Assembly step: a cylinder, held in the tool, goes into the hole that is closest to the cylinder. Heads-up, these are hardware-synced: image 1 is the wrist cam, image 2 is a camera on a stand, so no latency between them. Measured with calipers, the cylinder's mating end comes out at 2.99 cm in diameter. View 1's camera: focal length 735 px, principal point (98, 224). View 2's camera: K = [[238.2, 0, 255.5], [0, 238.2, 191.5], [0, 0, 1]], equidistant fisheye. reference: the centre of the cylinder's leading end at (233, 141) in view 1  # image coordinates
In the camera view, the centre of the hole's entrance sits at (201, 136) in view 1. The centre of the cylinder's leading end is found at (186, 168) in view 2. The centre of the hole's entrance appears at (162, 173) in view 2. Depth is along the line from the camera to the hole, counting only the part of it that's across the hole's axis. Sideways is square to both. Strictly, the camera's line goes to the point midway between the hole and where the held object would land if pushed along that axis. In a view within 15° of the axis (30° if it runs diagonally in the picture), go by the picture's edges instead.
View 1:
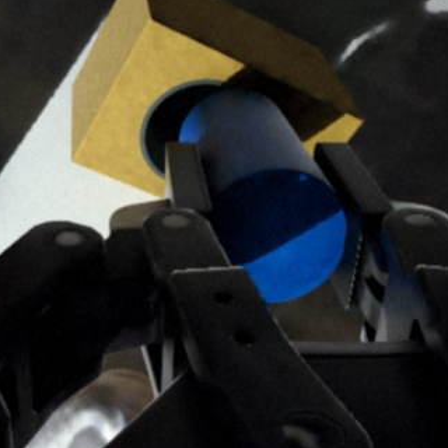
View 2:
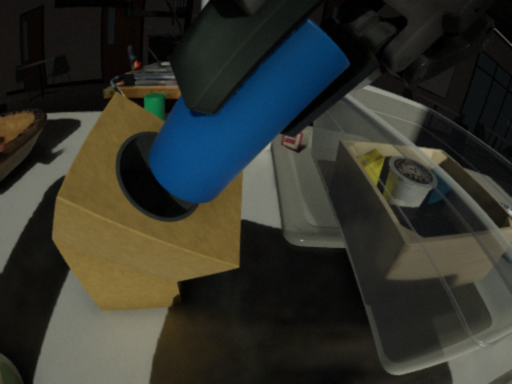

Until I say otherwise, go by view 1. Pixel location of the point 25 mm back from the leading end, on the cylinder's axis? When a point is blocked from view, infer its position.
(248, 175)
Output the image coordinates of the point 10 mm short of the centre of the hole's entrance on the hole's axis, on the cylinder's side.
(206, 155)
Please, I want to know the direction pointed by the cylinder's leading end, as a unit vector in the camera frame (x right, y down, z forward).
[0.02, -0.43, 0.90]
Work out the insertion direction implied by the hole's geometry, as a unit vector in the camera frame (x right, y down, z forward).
[-0.02, -0.60, 0.80]
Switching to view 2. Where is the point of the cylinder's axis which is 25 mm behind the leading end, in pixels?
(226, 117)
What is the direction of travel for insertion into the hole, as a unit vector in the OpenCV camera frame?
[-0.73, 0.38, 0.57]
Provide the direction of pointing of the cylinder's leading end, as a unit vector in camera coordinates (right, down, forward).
[-0.63, 0.55, 0.55]
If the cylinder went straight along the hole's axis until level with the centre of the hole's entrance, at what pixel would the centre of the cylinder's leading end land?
(180, 173)
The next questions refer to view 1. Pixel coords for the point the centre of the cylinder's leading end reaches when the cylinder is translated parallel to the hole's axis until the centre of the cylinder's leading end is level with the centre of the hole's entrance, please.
(230, 134)
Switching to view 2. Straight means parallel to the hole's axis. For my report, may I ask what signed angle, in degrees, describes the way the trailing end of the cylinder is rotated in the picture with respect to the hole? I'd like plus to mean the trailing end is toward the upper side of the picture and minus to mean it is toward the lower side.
+10.4°
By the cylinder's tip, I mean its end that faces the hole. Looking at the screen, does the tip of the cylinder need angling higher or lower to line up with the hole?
Higher
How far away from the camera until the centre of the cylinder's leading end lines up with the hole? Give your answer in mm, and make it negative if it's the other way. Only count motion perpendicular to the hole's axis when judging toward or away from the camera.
-6.7
